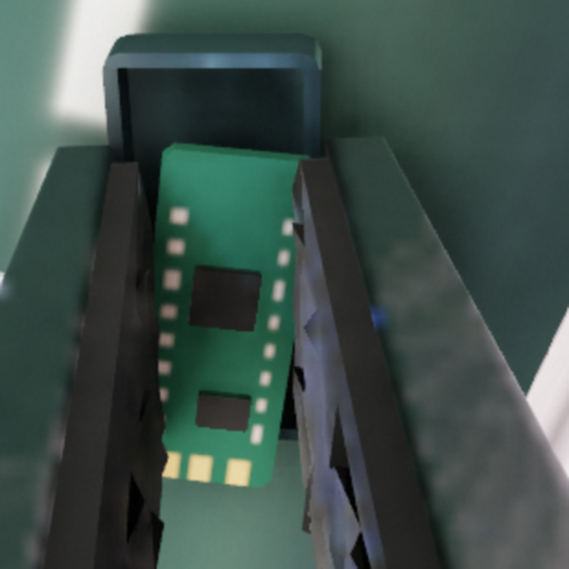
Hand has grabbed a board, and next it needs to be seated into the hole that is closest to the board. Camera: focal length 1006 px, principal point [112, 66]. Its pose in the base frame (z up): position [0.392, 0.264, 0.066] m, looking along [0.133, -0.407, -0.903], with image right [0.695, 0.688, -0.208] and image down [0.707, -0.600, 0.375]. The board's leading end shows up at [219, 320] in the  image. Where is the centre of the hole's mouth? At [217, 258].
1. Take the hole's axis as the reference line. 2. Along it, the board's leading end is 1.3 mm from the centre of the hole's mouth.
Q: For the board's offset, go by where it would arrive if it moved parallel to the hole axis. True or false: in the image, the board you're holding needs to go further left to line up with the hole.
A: True

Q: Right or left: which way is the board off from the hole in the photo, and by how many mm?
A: Right, 1.0 mm

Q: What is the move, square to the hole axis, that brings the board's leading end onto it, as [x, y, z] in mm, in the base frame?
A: [-3.5, 2.8, 0.0]

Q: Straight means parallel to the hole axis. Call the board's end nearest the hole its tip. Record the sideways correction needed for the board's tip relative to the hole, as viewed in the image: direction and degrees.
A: Right, 7°

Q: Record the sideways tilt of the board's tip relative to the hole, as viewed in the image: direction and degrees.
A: Left, 7°

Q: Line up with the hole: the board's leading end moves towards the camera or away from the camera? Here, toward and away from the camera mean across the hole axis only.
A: towards

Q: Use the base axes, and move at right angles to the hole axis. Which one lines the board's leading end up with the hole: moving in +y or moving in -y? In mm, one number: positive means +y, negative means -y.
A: 2.8

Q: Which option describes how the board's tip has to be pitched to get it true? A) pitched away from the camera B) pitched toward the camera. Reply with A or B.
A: B

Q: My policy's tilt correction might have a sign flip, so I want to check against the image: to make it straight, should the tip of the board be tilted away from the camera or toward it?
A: The tip should be tilted toward the camera.

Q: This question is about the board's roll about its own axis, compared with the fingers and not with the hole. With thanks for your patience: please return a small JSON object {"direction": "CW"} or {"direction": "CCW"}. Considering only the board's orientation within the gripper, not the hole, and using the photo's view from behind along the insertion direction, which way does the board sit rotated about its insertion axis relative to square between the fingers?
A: {"direction": "CW"}

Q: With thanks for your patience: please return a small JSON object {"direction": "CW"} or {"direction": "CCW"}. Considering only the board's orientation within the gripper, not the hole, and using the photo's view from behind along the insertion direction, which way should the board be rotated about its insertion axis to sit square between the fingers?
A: {"direction": "CCW"}

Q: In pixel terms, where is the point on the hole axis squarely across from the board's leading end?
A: [215, 268]

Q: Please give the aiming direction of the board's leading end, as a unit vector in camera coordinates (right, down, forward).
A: [0.08, -0.35, 0.93]

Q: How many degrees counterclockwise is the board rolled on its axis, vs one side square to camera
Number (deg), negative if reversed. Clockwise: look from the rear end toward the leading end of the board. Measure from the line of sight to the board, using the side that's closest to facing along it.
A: -8

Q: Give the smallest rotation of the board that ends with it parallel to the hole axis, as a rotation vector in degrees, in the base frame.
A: [7, -4, 0]

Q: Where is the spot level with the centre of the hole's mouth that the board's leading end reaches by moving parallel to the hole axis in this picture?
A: [221, 309]
